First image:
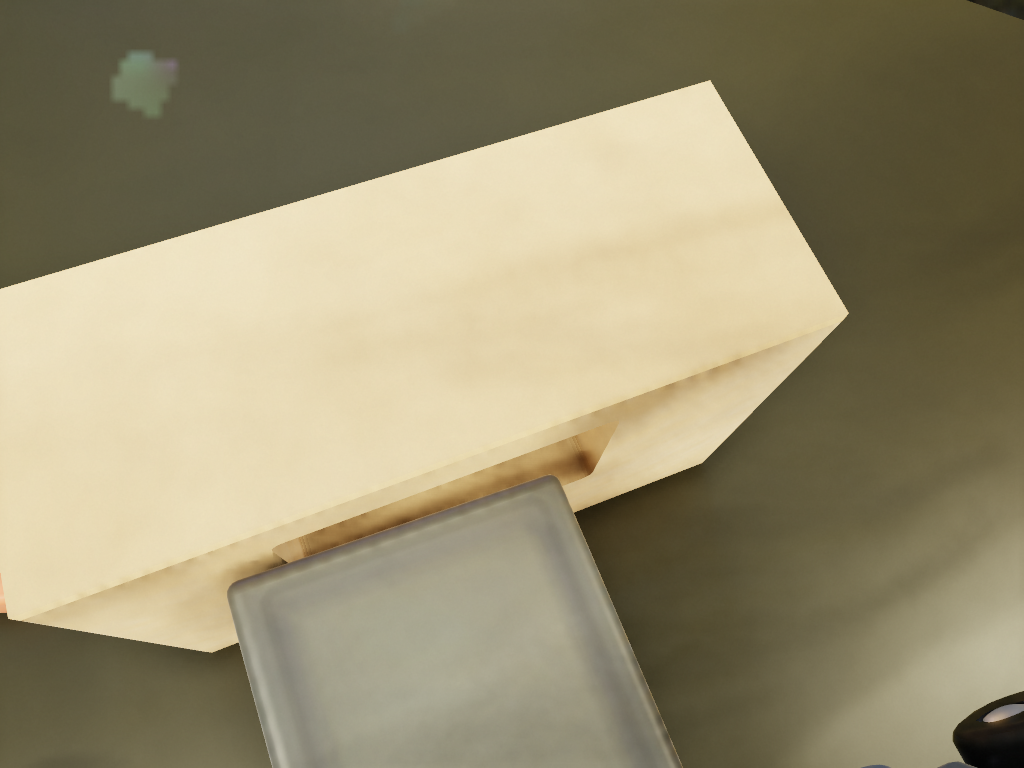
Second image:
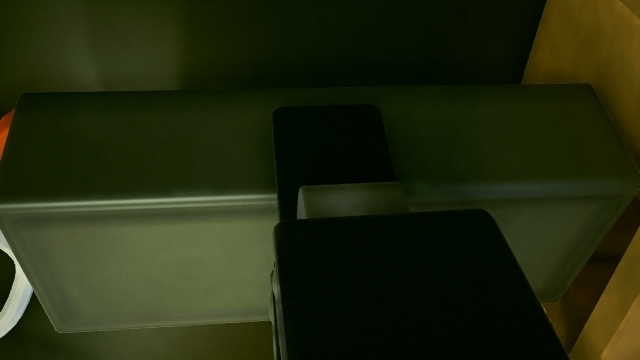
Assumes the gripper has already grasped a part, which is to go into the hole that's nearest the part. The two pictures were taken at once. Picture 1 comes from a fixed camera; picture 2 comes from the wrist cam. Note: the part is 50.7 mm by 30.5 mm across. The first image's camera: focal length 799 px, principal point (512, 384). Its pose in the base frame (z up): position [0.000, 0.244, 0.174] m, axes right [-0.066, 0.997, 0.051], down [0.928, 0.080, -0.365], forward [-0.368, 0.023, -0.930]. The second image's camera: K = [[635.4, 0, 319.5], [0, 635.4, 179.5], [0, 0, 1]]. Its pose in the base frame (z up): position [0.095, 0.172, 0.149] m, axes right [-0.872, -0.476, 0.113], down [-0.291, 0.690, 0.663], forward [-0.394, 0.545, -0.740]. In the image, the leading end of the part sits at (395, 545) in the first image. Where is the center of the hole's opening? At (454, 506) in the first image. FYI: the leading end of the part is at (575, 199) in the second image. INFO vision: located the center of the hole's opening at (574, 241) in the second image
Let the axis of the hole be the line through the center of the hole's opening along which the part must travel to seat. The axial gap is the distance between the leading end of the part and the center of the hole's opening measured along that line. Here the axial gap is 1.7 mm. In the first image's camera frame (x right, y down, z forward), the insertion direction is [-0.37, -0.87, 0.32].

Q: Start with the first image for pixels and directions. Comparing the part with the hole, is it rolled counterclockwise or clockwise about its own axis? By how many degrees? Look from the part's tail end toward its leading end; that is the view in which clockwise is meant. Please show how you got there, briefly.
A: Across its leading end, its midline runs from (235, 601) to (536, 496)
Matched to the hole, that would run from (240, 604) to (539, 489)
So it's rolled about 9° clockwise
Final answer: clockwise, 9°
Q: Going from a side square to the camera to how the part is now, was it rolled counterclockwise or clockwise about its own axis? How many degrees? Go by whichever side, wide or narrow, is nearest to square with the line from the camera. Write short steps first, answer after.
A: Across its leading end, its midline runs from (235, 601) to (536, 496)
Square to the camera, that would run from (239, 604) to (539, 490)
So it's rolled about 8° clockwise
Final answer: clockwise, 8°
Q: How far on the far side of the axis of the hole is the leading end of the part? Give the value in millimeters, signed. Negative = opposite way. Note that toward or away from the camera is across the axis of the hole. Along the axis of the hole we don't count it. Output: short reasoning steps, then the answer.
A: The first image: leading end at (395, 545), hole at (454, 506)
The second image: leading end at (575, 199), hole at (574, 241)
Let g be the gap along the axis, d the offset away from the first image's camera, and s the offset to the right in the first image
s ≈ -10.9 mm
In the first image it looks 2.4 mm out along the axis: 0.98 g + 0.21 d + 0.01 s = 2.4
In the second image it looks -10.2 mm across the axis (down is positive): -0.74 d + 0.68 s = -10.2
Solving: g = 1.8 mm, d = 3.8 mm
Final answer: +3.8
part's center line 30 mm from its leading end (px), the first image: (460, 733)
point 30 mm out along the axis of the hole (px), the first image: (524, 693)
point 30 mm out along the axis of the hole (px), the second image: (459, 247)
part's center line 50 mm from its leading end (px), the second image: (374, 207)
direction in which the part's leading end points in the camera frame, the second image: [0.99, -0.03, 0.12]
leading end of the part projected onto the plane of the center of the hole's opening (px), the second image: (581, 199)
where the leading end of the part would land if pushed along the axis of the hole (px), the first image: (391, 535)
